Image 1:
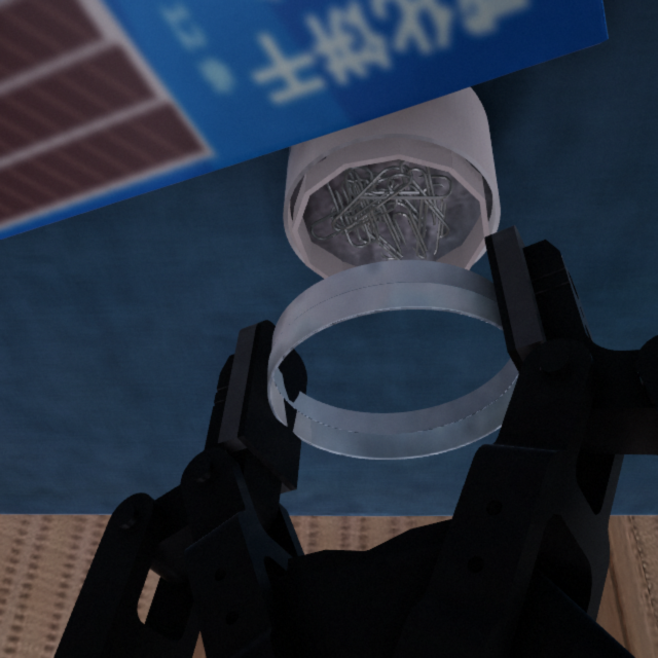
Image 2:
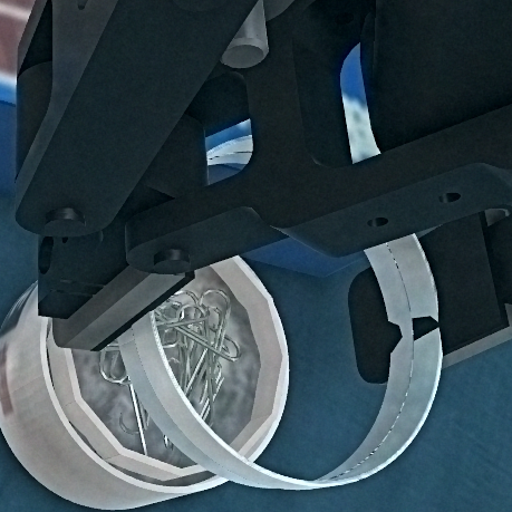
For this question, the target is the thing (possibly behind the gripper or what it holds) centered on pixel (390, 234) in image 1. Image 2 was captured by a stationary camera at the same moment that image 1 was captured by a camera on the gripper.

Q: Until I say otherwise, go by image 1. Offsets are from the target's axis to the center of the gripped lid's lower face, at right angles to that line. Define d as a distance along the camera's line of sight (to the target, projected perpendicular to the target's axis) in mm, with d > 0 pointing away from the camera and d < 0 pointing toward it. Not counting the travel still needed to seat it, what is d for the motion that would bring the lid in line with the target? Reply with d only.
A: -2.9
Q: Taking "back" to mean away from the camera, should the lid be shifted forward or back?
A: forward
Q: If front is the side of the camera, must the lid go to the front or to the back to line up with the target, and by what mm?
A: To the front, 2.9 mm.
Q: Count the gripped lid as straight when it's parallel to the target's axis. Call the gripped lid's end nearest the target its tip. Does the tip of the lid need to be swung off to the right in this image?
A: Yes.
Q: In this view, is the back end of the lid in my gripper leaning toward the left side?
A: No
